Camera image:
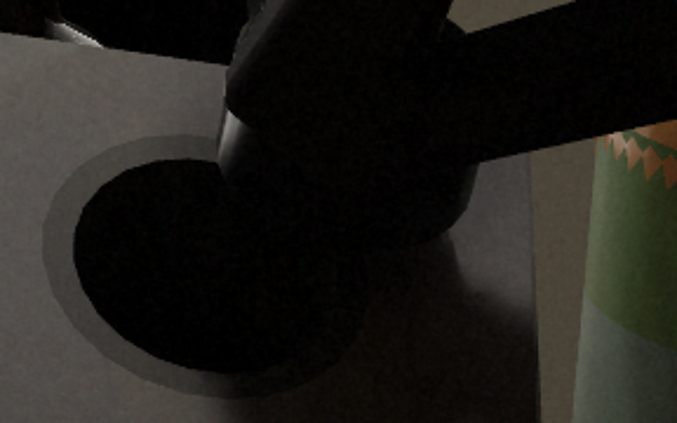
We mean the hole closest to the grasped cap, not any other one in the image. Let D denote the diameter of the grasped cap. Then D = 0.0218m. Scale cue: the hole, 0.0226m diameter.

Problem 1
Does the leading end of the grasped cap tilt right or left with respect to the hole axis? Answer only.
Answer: Right
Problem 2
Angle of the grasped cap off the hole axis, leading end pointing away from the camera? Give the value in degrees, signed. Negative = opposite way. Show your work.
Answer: Leading end at (343, 172)
10 mm back along its center line: (362, 83)
If it were straight, that would be at (370, 97)
The difference has a component of 11.7 px away from the camera
At about 8.89 px/mm, that's 11.7 / 8.89 = 1.3 mm
Its rear end leans asin(1.3 / 10) = 7° that way, so its leading end points towards the camera
Answer: -7
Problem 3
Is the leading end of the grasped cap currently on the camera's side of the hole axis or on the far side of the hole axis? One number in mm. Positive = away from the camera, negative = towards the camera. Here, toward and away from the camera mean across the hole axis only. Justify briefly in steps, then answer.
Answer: Leading end at (343, 172), hole at (206, 264)
Gap along the axis ≈ 4.7 mm
Pushed straight in, it lands at (330, 207)
Its miss has a component of 95.8 px away from the camera
Scale that way ≈ 8.99 px/mm
Offset = 95.8 / 8.99 = 10.7 mm
Answer: 10.7
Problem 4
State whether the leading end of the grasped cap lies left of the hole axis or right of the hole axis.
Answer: Right
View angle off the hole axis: 40°
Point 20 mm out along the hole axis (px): (258, 113)
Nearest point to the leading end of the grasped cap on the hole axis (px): (218, 230)
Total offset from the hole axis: 13.5 mm
